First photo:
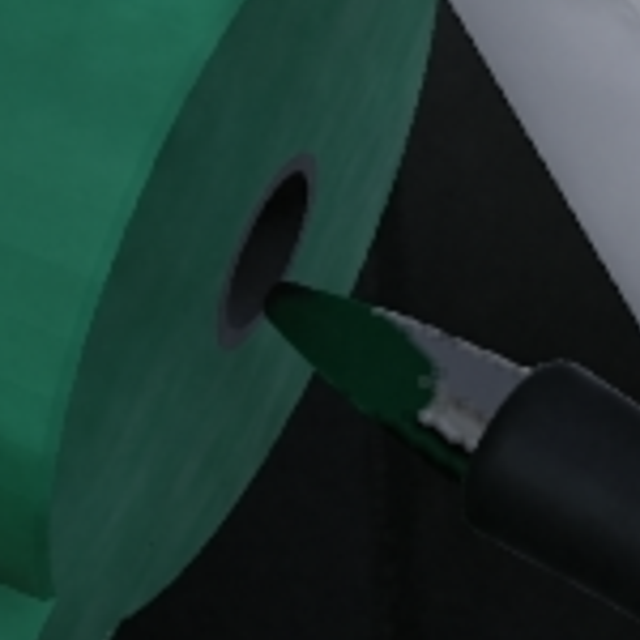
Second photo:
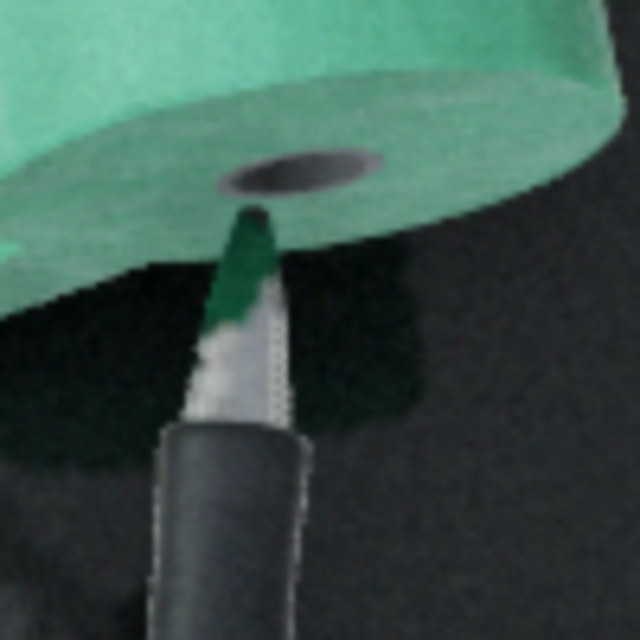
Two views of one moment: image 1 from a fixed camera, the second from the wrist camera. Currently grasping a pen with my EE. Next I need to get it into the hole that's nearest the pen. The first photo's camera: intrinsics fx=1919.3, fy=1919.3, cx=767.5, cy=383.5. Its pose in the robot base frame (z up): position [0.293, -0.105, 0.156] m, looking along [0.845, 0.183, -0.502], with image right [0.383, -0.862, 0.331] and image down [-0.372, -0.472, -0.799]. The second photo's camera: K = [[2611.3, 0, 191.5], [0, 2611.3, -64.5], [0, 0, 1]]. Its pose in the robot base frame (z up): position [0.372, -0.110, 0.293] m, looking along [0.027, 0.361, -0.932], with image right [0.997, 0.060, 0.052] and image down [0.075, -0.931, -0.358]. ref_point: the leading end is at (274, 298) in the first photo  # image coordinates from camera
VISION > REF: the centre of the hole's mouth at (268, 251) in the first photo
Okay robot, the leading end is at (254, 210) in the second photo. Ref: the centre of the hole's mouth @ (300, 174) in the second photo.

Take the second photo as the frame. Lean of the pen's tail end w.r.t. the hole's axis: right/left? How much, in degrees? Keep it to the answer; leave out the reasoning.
Left, 13 degrees
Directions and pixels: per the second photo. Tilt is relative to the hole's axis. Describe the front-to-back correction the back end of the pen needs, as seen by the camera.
Leaning away from the camera
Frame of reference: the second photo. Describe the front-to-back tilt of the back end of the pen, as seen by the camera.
Leaning toward the camera
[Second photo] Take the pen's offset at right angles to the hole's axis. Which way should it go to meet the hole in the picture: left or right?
Right
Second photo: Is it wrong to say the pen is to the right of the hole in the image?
Yes
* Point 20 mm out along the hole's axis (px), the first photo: (555, 371)
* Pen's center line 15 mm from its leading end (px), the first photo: (470, 414)
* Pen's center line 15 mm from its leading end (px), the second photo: (239, 395)
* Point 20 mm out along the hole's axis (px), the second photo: (340, 419)
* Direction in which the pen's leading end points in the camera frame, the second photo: [0.09, -0.93, 0.36]
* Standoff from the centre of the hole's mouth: 2.4 mm
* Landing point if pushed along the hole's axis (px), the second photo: (249, 181)
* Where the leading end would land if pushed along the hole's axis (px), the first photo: (239, 283)
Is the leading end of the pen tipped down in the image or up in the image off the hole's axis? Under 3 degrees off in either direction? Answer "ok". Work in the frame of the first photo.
Up
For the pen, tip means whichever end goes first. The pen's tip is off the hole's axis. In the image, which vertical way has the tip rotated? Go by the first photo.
Up
